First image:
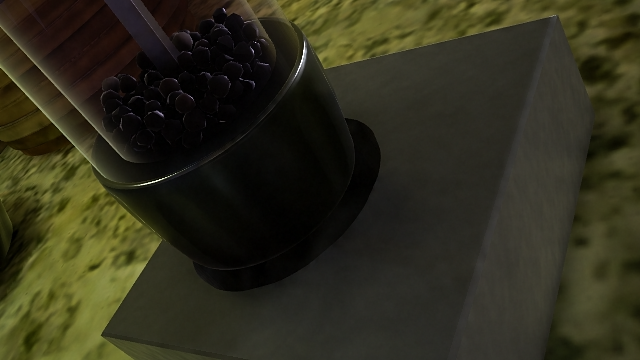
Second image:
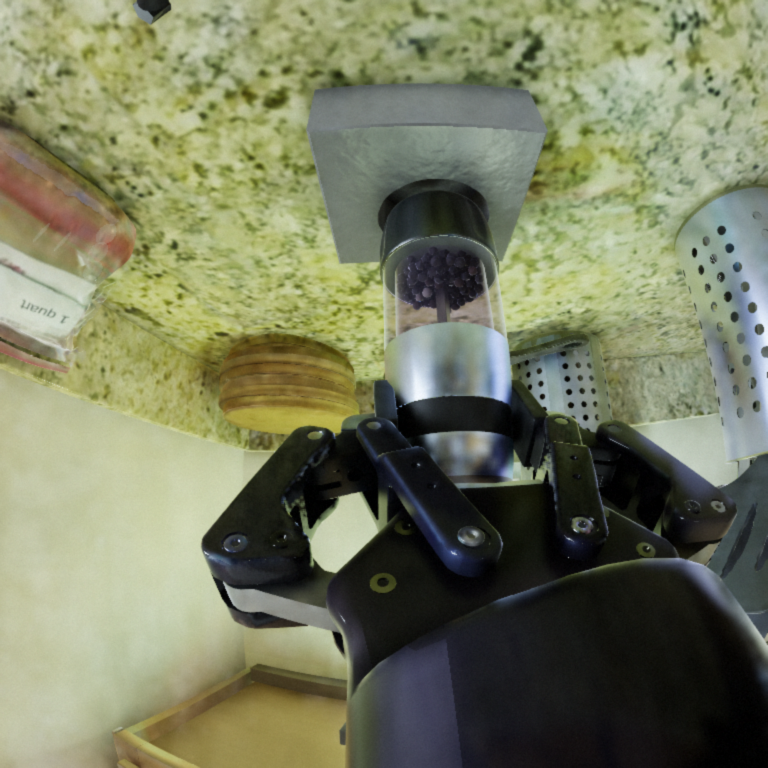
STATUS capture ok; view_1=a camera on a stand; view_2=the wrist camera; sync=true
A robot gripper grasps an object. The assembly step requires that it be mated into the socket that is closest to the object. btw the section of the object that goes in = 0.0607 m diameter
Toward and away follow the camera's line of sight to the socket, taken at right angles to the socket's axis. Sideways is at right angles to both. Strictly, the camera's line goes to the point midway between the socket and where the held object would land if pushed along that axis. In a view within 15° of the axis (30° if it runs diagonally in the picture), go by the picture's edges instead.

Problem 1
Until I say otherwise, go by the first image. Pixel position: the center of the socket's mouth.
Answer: (281, 196)
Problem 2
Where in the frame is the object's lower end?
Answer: (267, 191)
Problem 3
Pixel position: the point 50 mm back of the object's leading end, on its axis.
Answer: (158, 47)
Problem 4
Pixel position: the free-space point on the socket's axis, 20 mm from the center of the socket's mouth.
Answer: (238, 146)
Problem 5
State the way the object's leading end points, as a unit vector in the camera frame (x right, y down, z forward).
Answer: [0.44, 0.66, 0.61]
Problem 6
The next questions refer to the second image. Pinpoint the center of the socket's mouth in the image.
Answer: (433, 218)
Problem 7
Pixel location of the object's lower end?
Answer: (435, 225)
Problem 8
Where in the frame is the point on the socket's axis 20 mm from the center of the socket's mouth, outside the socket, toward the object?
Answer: (436, 246)
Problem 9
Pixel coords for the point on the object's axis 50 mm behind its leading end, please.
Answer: (442, 298)
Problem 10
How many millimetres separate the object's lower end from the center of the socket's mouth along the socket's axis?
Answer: 3.1 mm
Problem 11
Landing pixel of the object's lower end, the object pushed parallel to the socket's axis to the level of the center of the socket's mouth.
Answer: (434, 221)
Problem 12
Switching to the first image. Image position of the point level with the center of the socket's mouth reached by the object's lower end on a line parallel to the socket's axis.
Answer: (273, 198)
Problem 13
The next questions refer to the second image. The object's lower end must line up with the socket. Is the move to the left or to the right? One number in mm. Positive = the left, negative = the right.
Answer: 0.2
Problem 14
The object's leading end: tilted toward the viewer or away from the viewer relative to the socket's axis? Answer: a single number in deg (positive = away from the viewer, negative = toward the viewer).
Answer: 5
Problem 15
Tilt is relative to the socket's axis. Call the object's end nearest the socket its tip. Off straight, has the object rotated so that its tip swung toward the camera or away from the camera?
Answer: Away from the camera
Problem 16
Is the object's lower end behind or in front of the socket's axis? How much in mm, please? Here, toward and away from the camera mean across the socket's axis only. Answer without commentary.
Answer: Behind, 2.6 mm
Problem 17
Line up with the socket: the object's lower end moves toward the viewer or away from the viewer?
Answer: Toward
